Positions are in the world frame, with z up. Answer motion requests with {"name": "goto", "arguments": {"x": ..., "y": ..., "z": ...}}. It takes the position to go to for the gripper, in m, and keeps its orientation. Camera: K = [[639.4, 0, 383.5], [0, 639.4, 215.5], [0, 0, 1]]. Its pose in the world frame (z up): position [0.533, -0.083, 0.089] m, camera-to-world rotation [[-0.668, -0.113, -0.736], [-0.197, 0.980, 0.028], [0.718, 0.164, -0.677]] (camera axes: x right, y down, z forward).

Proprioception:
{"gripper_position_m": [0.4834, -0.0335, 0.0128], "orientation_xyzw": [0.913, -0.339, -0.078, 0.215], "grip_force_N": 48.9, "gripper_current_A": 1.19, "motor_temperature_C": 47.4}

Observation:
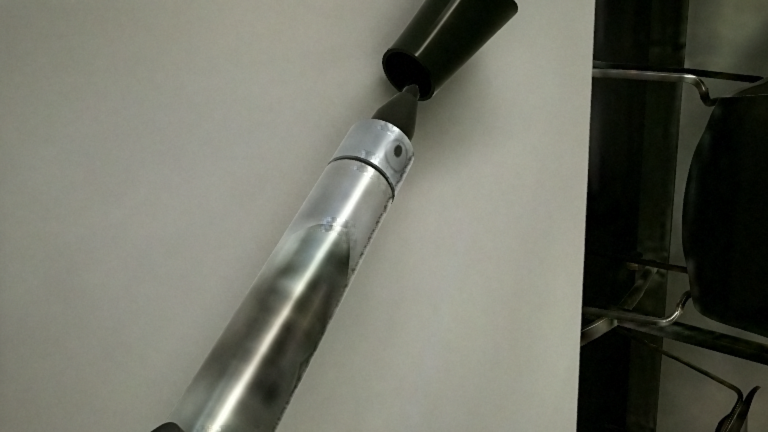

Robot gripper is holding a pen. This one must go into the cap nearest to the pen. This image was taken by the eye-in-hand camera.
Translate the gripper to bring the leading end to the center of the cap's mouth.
{"name": "goto", "arguments": {"x": 0.4843, "y": -0.0359, "z": 0.0106}}
